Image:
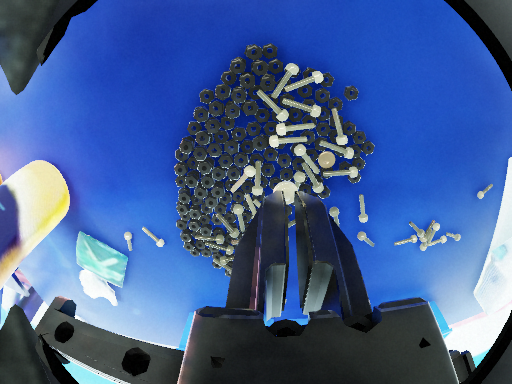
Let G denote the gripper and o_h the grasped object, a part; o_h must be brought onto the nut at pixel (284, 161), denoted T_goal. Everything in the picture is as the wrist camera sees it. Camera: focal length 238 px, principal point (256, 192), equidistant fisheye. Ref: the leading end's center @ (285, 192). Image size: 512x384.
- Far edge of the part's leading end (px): (287, 202)
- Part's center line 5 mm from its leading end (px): (286, 197)
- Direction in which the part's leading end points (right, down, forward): [0.05, -0.46, 0.89]
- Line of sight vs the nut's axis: 21 deg
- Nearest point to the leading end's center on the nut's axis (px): (288, 181)
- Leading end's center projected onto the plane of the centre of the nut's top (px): (282, 170)
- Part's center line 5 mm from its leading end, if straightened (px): (286, 197)

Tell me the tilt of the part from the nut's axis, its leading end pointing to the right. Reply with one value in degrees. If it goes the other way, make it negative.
0

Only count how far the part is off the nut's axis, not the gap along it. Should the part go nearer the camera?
Yes

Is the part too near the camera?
No

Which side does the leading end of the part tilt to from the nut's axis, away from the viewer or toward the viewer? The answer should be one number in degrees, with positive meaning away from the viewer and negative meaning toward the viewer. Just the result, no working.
1

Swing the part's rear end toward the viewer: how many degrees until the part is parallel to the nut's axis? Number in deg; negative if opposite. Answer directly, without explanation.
-1
